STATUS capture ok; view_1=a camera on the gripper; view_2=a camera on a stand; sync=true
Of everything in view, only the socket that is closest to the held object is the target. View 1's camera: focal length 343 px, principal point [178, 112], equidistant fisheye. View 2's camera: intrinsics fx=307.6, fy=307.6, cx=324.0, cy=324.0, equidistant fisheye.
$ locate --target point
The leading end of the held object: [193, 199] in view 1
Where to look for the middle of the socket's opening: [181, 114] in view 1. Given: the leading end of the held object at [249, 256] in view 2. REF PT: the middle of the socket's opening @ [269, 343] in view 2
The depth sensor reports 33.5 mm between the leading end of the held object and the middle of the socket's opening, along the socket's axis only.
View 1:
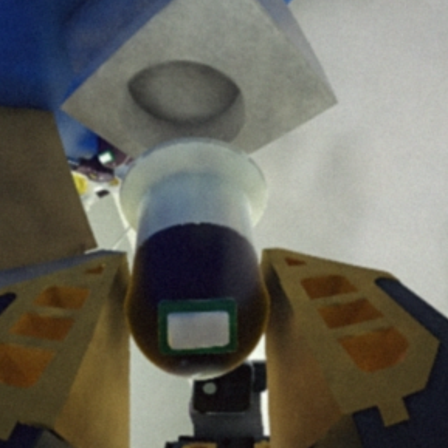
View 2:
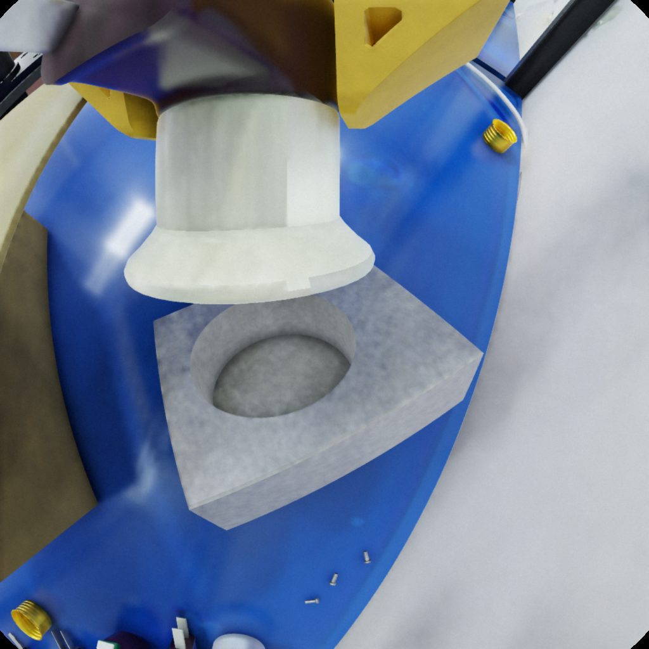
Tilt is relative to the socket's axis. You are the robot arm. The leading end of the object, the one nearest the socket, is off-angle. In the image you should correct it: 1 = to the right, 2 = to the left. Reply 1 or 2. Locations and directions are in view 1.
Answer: 1

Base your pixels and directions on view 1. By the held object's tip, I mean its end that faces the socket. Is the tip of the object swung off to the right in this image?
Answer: No.

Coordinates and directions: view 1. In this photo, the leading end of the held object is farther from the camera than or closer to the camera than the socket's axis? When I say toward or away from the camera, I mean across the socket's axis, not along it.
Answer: farther

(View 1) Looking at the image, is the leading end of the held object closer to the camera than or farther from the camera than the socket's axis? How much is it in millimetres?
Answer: farther, 7 mm

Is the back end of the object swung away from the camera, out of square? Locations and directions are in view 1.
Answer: No
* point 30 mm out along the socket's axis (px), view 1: [176, 177]
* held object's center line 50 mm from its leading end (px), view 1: [198, 336]
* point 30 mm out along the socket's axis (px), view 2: [245, 252]
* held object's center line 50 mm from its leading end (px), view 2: [255, 15]
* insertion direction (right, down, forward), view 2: [0.08, 0.74, 0.67]
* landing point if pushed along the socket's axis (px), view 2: [278, 366]
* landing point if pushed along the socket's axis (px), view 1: [195, 129]

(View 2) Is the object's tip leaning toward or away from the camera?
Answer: It's leaning toward the camera.

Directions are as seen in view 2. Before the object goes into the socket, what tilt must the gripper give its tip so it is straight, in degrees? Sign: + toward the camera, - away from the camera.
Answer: -12°

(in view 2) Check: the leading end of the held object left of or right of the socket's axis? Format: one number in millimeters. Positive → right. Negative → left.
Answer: +1
